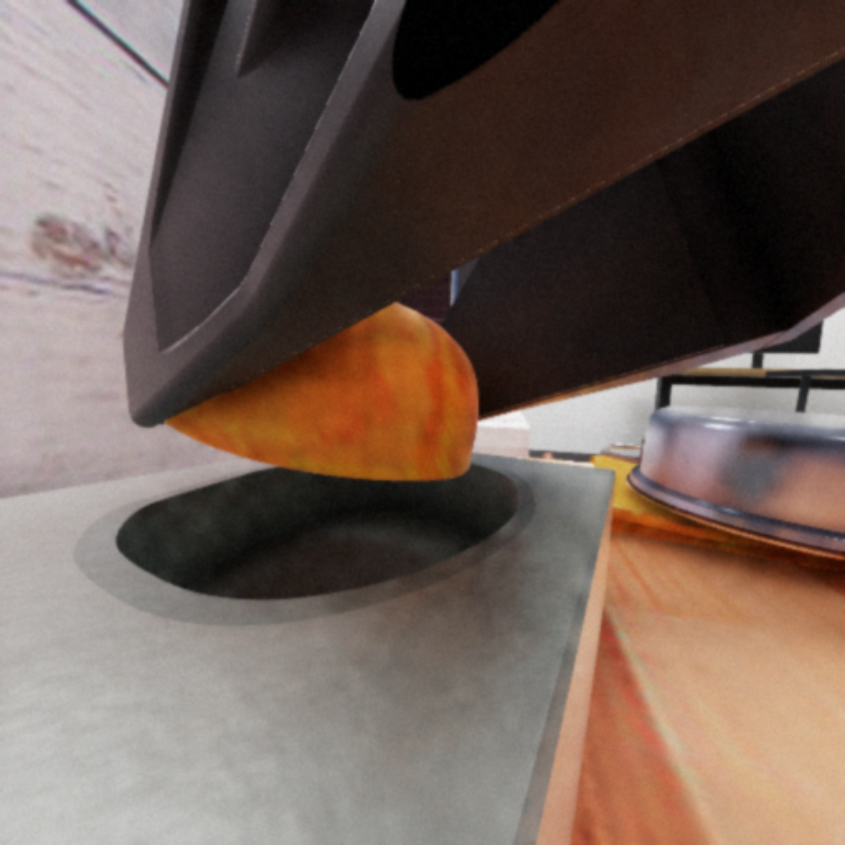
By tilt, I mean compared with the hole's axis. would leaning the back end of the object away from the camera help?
yes
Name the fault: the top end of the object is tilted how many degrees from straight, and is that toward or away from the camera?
3 degrees toward the camera
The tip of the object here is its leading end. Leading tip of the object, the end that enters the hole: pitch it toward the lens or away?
Toward the lens
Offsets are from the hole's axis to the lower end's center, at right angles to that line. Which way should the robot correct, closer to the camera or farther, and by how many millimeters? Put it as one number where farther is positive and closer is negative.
-8 mm
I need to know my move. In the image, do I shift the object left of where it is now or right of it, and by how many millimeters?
Right of it, 4 mm
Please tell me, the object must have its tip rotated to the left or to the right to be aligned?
To the right.
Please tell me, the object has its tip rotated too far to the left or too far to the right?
Too far to the left.
